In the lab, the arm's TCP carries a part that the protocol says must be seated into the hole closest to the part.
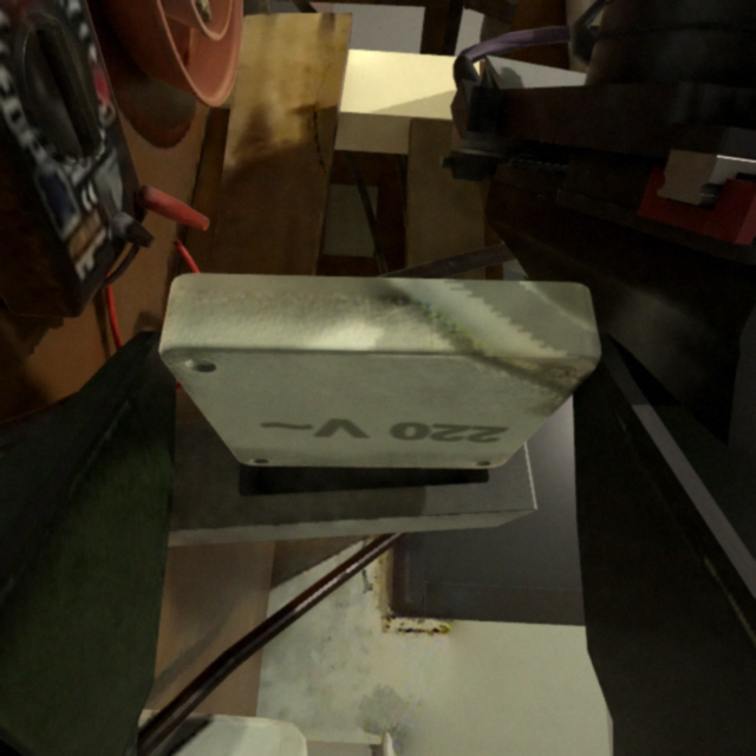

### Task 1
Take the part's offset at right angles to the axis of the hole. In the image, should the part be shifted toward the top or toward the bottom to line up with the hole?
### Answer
Toward the bottom

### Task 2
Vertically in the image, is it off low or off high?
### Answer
High

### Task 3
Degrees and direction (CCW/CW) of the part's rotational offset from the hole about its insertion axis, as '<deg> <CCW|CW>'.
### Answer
4 CW

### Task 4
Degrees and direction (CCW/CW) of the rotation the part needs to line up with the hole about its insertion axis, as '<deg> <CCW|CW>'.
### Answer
4 CCW

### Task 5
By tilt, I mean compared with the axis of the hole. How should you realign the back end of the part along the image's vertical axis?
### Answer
Tilt it down

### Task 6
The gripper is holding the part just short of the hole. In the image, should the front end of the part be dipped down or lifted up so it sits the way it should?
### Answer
up

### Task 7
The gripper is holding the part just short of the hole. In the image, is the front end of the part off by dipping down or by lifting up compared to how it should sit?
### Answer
down

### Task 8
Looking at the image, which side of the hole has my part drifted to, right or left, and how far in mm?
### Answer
Right, 2.2 mm

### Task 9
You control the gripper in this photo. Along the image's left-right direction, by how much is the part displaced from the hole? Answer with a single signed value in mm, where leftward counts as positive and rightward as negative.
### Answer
-2.2 mm

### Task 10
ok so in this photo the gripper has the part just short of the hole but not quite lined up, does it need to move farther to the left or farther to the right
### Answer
farther to the left
